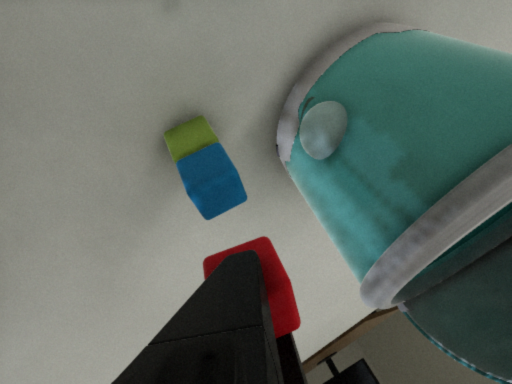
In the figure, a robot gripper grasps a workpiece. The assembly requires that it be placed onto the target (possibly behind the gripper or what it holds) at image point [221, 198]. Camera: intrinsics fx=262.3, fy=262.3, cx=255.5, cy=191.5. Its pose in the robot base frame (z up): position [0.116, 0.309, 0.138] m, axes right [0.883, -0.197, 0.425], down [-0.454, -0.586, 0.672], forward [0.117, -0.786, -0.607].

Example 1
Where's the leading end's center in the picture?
[242, 266]
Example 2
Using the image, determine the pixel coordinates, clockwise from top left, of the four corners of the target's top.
[188, 195], [237, 171], [248, 201], [207, 222]
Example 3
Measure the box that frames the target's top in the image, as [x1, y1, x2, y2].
[188, 171, 248, 222]
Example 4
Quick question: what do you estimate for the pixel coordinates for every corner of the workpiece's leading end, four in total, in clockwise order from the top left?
[201, 256], [266, 232], [278, 275], [221, 297]
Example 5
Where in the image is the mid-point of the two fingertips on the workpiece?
[251, 277]
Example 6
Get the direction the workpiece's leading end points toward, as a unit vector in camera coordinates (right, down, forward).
[-0.25, -0.45, 0.86]
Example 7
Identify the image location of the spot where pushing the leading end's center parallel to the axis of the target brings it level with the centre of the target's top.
[211, 200]
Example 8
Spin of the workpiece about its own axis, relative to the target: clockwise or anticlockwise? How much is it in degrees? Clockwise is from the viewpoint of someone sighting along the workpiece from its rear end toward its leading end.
6° clockwise
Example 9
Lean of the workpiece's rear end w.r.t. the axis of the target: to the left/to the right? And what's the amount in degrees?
5° left
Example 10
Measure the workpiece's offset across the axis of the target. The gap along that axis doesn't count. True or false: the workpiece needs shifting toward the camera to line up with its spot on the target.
False
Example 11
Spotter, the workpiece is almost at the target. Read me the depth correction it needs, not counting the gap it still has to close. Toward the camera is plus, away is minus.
-2.0 mm
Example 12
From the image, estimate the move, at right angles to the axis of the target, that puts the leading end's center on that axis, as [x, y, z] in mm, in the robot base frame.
[4.4, -2.2, 0.0]
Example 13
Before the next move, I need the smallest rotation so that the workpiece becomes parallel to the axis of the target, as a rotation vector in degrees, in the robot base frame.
[21, 5, 0]
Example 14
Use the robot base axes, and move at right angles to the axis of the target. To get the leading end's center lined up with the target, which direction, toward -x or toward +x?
+x
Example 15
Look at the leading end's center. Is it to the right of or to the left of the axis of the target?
Left
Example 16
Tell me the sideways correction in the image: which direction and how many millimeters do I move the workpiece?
Right, 4.5 mm
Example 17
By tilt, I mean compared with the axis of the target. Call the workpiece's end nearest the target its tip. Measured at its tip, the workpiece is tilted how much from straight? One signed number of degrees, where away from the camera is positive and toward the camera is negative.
+21°
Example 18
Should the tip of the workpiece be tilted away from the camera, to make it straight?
No
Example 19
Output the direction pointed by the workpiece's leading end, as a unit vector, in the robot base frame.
[0.08, -0.36, -0.93]
